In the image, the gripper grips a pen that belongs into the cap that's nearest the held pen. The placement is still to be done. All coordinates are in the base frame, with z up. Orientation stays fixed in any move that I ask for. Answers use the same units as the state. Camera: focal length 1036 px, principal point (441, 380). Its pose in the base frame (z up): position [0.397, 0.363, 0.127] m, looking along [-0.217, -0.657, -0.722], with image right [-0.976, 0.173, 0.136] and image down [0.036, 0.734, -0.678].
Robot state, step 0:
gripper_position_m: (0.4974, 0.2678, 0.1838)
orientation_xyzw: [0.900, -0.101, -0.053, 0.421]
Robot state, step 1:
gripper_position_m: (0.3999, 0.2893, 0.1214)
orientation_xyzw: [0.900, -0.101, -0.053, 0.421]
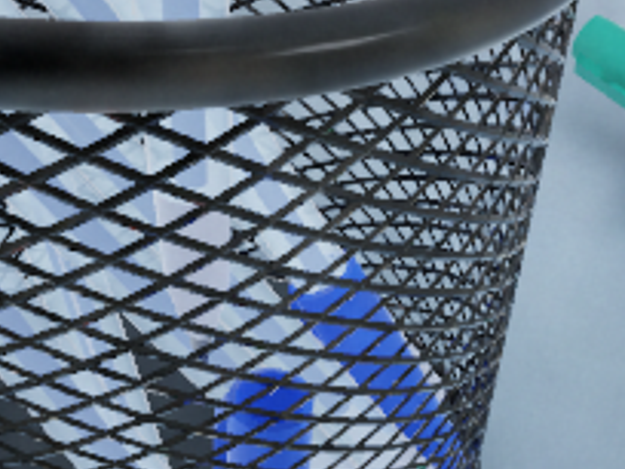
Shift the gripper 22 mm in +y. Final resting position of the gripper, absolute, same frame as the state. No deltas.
(0.3999, 0.3113, 0.1214)
